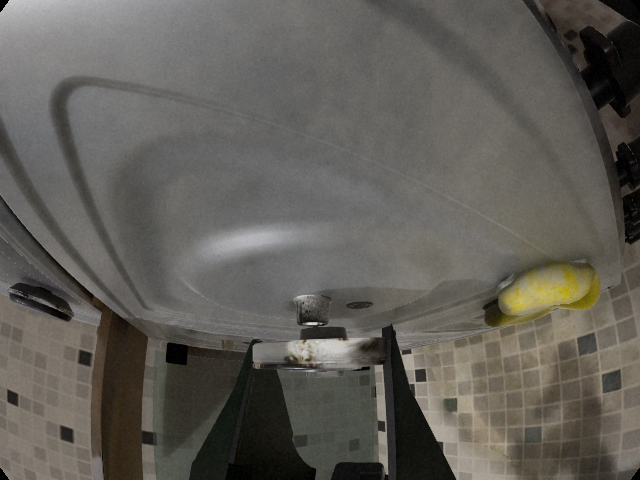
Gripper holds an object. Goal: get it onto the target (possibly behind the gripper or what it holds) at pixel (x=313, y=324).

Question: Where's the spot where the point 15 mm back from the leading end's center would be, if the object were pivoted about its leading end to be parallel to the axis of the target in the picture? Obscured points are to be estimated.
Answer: (323, 360)

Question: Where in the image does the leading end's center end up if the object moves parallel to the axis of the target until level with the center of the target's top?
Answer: (322, 325)

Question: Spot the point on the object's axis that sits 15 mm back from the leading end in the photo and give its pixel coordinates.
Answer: (324, 360)

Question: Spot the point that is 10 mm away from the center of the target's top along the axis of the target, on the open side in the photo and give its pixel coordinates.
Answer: (313, 345)

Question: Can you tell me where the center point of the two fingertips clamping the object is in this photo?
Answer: (326, 345)

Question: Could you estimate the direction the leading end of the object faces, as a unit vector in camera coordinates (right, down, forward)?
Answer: [-0.04, -0.89, 0.45]

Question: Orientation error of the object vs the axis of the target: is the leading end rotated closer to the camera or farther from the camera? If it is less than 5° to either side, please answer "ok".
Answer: ok

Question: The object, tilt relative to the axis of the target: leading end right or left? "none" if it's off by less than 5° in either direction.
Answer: none

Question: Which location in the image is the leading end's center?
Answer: (323, 329)

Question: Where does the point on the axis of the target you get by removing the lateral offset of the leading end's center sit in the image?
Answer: (313, 329)

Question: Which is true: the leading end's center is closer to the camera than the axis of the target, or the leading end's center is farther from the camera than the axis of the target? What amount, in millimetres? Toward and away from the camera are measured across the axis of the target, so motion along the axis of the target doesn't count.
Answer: Can't tell exactly from this view: somewhere between 1.0 mm farther and 14.0 mm farther. I'd look again from closer, or from another side.

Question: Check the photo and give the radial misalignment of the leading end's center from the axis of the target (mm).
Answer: 5.7

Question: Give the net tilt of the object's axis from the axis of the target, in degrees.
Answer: 1
